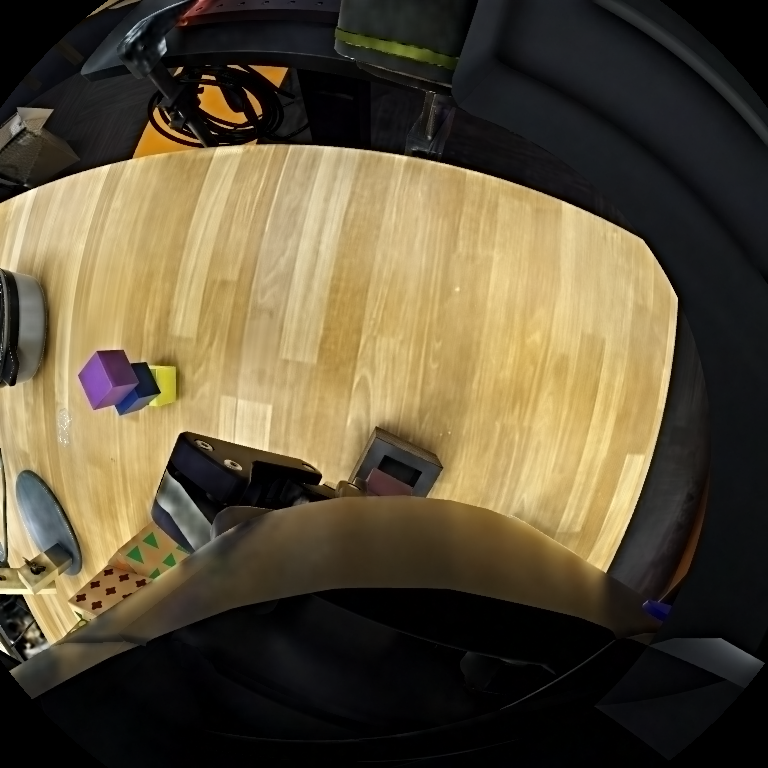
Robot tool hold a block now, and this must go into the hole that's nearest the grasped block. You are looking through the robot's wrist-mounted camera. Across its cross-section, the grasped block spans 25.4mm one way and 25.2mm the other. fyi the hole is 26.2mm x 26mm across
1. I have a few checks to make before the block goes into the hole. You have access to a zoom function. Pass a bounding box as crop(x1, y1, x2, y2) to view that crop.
crop(320, 420, 460, 560)
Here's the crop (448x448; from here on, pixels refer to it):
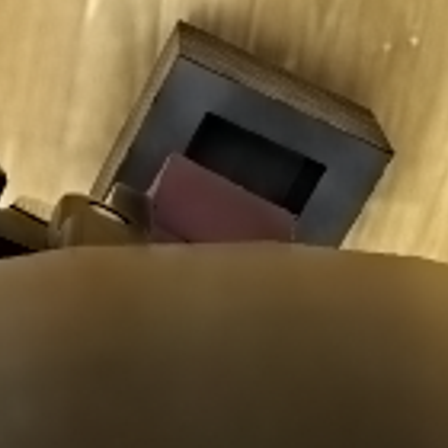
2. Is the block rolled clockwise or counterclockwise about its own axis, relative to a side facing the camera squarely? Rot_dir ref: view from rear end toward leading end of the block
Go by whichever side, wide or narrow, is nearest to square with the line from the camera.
clockwise
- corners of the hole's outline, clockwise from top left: (206, 110), (328, 166), (265, 273), (146, 221)
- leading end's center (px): (202, 233)
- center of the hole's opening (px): (237, 195)
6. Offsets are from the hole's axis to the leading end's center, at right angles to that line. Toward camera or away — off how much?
1.8 mm away from the camera.
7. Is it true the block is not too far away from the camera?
No
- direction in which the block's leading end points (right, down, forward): [0.14, -0.19, 0.97]
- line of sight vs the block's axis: 31°
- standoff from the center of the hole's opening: 12.5 mm
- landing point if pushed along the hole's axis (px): (201, 206)
